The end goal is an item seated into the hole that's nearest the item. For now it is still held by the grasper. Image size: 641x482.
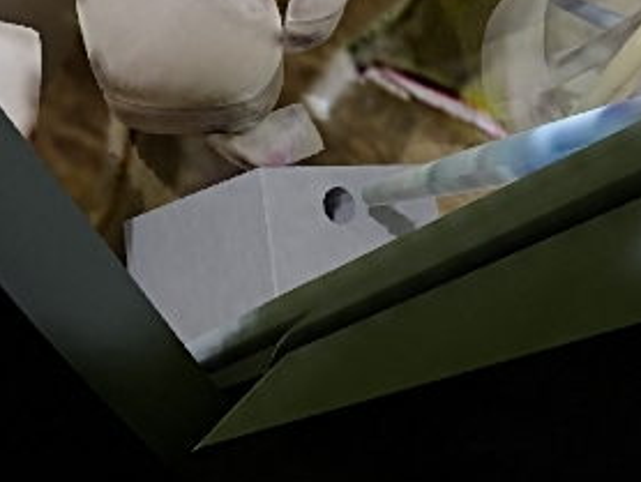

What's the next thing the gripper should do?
Swing the item's tail end 17.1 degrees further from the camera, pivoting on its leading end. Move the item 4.2 mm nearer to the camera. Then slide it straight in.
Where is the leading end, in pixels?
[372, 195]
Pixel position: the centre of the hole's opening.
[339, 205]
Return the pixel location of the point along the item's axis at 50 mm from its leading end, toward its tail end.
[503, 163]
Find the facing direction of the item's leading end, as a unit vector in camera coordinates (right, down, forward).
[-0.44, 0.13, 0.89]
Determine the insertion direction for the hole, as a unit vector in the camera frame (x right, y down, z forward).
[-0.66, 0.24, 0.71]
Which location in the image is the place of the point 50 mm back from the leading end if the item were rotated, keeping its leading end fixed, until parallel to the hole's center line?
[586, 122]
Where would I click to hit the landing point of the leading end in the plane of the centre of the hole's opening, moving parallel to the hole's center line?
[360, 199]
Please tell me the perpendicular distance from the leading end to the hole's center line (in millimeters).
4.2 mm
